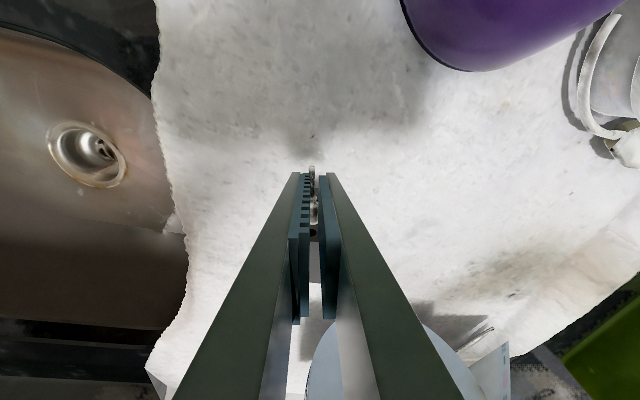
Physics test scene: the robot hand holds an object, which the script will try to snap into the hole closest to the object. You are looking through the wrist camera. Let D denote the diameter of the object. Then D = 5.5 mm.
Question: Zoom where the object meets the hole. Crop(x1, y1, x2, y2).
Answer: crop(240, 130, 390, 280)
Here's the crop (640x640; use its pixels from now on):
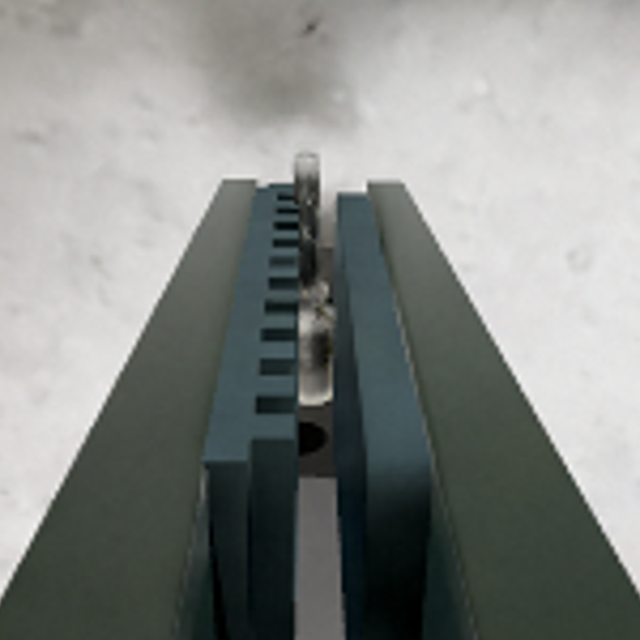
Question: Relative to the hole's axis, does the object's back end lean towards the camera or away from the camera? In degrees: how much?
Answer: towards, 10°
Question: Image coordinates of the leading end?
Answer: [311, 390]
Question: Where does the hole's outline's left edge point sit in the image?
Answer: [271, 440]
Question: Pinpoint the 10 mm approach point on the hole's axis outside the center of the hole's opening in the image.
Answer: [294, 363]
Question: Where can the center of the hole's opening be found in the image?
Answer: [299, 438]
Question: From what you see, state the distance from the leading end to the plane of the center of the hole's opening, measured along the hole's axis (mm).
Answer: 11 mm
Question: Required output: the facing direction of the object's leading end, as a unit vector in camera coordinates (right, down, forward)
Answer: [0.00, 0.79, 0.61]
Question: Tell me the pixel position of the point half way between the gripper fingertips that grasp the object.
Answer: [312, 301]
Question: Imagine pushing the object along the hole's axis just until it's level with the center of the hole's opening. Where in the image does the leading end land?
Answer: [316, 475]
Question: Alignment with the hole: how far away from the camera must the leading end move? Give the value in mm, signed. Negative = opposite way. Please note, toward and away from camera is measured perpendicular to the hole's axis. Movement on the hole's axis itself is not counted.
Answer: 7
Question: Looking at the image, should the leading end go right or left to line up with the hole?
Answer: left
